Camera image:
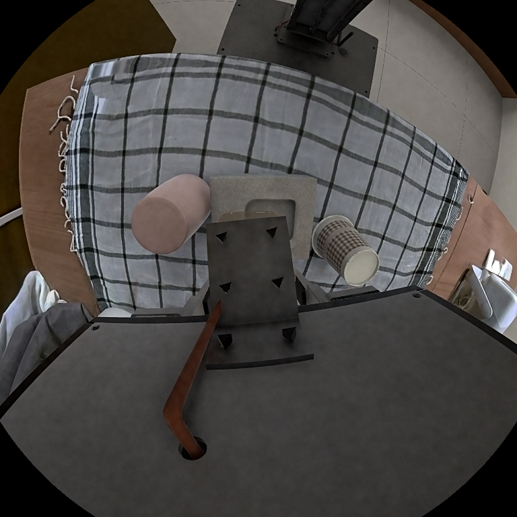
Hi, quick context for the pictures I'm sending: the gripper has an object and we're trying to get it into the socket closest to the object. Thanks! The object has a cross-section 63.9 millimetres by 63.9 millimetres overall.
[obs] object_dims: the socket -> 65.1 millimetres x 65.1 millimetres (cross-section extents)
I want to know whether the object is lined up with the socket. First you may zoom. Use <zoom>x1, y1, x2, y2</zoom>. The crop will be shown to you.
<zoom>180, 150, 340, 310</zoom>
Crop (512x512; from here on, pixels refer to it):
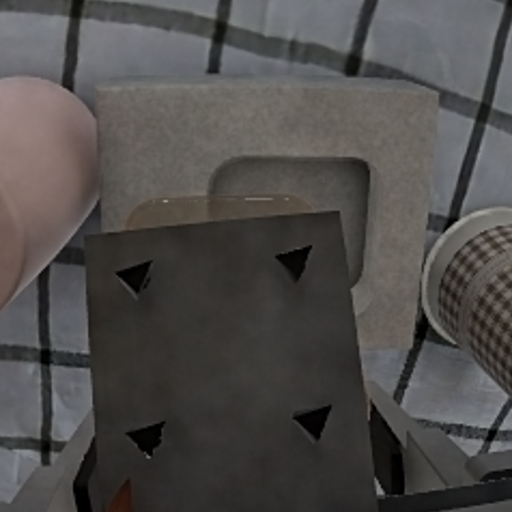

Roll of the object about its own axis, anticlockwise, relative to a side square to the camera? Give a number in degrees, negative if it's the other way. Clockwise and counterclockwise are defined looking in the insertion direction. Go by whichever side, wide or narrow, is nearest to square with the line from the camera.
-3

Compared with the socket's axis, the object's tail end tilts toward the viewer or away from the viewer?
Away

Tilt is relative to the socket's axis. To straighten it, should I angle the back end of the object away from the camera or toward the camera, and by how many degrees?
Toward the camera, 5 degrees

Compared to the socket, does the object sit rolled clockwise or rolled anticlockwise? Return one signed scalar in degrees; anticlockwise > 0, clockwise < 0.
1
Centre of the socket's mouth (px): [295, 241]
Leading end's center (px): [222, 284]
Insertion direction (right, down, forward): [-0.06, -0.46, 0.88]
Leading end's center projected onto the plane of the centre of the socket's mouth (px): [221, 254]
